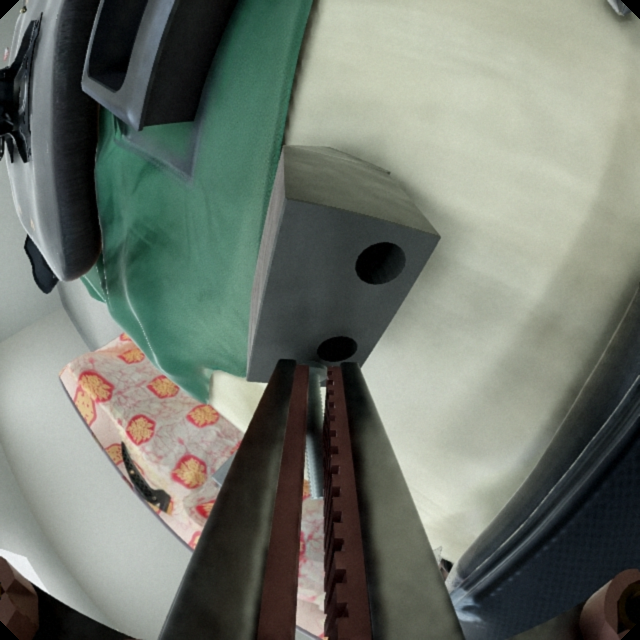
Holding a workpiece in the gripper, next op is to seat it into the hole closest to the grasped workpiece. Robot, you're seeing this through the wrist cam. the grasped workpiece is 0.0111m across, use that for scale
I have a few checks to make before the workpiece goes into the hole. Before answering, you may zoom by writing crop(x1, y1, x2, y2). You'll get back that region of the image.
crop(180, 320, 380, 520)
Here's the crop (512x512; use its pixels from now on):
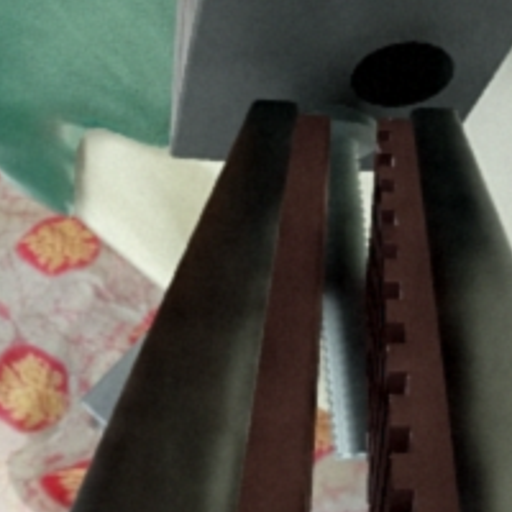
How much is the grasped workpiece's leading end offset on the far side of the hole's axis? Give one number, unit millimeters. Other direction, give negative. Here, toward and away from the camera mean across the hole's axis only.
+1.7
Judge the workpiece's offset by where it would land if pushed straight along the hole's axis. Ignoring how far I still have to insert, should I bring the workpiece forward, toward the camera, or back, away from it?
I should bring it forward.
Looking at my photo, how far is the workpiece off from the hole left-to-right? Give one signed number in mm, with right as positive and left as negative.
-9.2 mm
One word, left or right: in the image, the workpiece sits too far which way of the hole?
left
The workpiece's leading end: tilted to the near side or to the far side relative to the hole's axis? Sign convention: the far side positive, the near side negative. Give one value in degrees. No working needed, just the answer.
-7.0
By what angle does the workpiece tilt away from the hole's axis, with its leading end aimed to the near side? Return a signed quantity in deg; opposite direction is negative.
+7.0
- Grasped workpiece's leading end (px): (327, 117)
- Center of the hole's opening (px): (403, 76)
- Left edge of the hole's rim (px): (350, 83)
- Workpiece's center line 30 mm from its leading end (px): (355, 383)
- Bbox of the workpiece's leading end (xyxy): [283, 95, 371, 137]
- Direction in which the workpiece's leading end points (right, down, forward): [-0.11, -0.80, 0.59]
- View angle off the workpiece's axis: 62.3 deg
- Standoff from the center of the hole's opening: 3.0 mm
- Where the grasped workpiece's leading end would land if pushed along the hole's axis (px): (325, 96)
